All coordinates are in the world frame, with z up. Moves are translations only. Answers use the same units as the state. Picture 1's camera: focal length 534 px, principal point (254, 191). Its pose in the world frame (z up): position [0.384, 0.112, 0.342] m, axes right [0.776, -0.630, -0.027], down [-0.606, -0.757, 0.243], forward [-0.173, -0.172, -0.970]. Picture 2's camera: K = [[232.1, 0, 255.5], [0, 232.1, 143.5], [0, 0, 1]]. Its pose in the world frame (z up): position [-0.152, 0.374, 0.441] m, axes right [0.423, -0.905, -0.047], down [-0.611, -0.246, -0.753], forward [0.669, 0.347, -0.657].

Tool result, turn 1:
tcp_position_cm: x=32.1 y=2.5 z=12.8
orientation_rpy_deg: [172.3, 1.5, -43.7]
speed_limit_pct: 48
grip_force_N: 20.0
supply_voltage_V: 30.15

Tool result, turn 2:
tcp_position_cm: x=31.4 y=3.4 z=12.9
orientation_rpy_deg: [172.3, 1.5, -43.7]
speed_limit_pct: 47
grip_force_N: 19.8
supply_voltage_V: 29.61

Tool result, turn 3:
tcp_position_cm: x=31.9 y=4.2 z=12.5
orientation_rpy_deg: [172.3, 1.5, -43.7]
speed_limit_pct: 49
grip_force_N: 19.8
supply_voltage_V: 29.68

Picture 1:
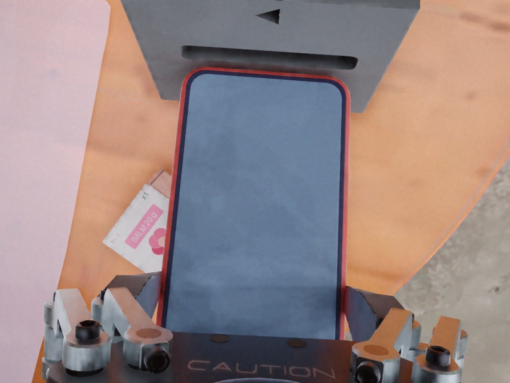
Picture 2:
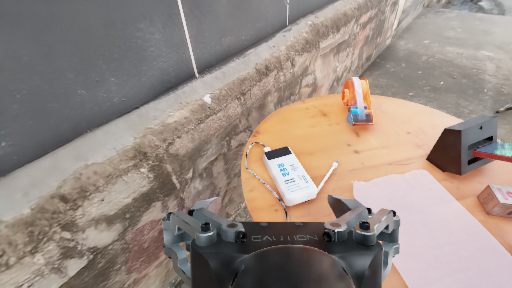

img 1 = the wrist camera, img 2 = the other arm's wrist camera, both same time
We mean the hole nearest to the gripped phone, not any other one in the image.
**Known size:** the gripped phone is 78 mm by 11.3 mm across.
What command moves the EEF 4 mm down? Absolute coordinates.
x=31.9 y=4.2 z=12.1
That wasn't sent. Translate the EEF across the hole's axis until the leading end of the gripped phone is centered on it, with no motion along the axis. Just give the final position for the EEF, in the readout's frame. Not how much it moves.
x=32.3 y=4.6 z=13.5
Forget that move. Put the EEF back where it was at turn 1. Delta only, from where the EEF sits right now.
x=0.2 y=-1.7 z=0.3
